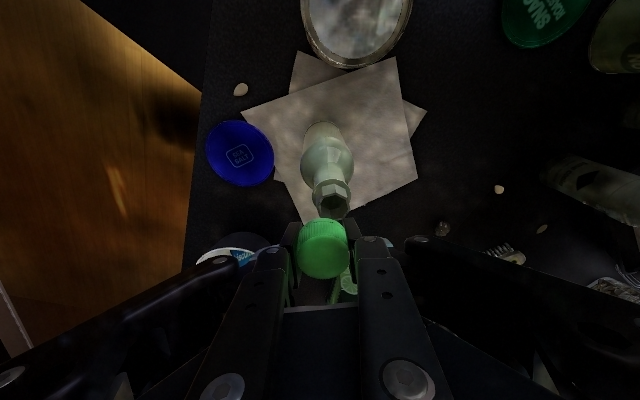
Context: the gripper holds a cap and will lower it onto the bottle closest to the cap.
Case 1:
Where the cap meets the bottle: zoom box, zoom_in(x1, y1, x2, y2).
zoom_in(250, 170, 370, 290)
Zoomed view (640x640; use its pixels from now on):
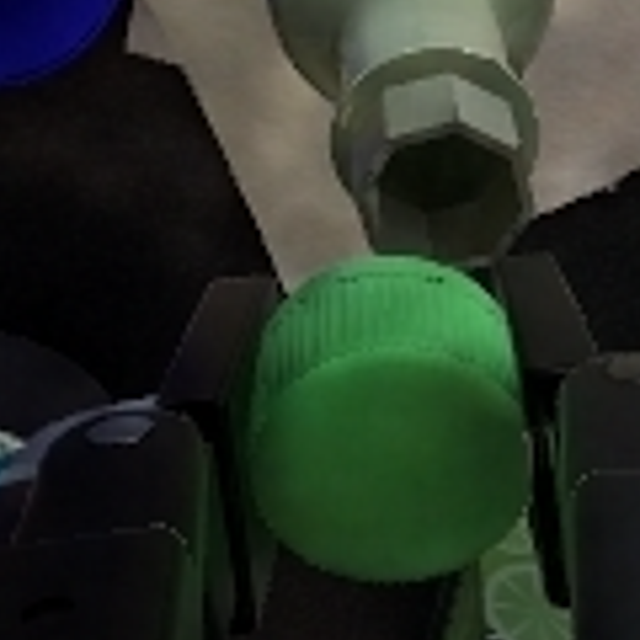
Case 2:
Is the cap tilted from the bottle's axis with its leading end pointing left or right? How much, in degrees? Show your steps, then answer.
Leading end at (388, 373)
10 mm back along its center line: (391, 433)
If it were straight, that would be at (391, 444)
The difference has a component of 1.6 px right
At about 10.98 px/mm, that's 1.6 / 10.98 = 0.1 mm
Its tail end leans asin(0.1 / 10) = 1° that way, so its leading end points left
Answer: Left, 1 degree
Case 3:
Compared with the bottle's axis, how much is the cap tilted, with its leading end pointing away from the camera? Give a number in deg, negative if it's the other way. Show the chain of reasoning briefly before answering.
Leading end at (388, 373)
10 mm back along its center line: (391, 433)
If it were straight, that would be at (391, 444)
The difference has a component of 10.5 px towards the camera
At about 8.23 px/mm, that's 10.5 / 8.23 = 1.3 mm
Its tail end leans asin(1.3 / 10) = 7° that way, so its leading end points away from the camera
Answer: 7
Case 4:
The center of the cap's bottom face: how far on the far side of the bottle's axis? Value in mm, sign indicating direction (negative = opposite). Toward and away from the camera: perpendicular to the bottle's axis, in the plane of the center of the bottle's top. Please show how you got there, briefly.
Leading end at (388, 373), bottle at (444, 202)
Gap along the axis ≈ 23.5 mm
Pushed straight on, it lands at (383, 239)
Its miss has a component of 32.8 px away from the camera
Scale that way ≈ 7.31 px/mm
Offset = 32.8 / 7.31 = 4.5 mm
Answer: 4.5
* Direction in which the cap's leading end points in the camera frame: [-0.02, -0.38, 0.92]
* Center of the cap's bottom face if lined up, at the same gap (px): (461, 331)
